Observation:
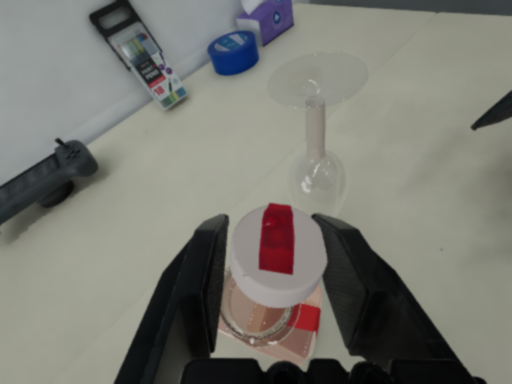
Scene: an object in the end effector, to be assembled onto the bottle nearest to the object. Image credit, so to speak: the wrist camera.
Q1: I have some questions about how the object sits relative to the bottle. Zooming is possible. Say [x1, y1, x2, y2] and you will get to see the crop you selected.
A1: [170, 150, 380, 360]
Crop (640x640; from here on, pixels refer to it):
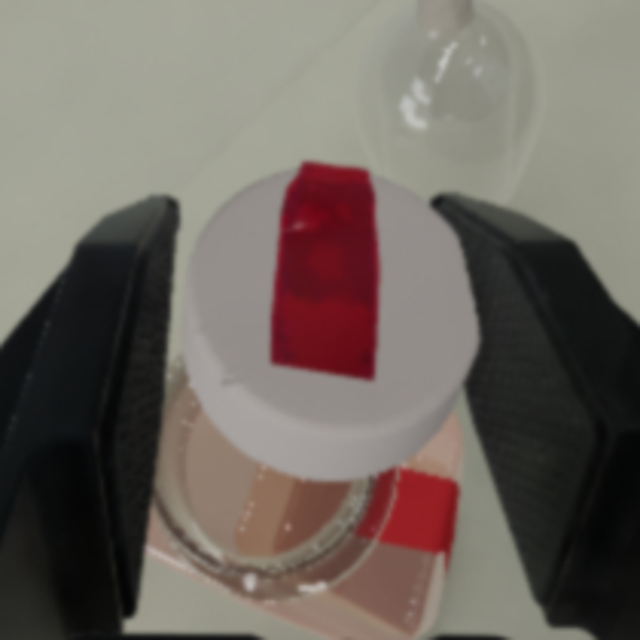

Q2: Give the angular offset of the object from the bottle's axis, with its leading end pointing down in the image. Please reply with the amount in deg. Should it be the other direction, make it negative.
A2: 4.9

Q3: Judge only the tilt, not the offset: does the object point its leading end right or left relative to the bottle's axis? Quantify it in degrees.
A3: 14.2° left

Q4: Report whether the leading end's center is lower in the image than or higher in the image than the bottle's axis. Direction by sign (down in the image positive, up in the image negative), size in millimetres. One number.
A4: -11.2

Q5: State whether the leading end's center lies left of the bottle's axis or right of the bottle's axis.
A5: Right

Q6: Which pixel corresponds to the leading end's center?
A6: (323, 329)

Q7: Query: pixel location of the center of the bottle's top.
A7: (252, 432)

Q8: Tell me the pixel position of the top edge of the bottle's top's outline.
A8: (253, 316)

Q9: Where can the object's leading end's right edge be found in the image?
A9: (463, 333)

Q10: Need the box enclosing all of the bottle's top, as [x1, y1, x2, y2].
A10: [139, 317, 371, 572]

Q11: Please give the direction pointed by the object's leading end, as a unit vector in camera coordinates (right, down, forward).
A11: [-0.03, 0.64, 0.76]

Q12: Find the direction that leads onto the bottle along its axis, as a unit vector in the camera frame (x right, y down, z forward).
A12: [0.22, 0.56, 0.80]

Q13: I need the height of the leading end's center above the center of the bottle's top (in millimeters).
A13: 10.2

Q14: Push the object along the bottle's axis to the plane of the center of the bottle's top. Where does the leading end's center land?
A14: (333, 351)

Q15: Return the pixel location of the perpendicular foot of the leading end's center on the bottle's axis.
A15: (235, 416)
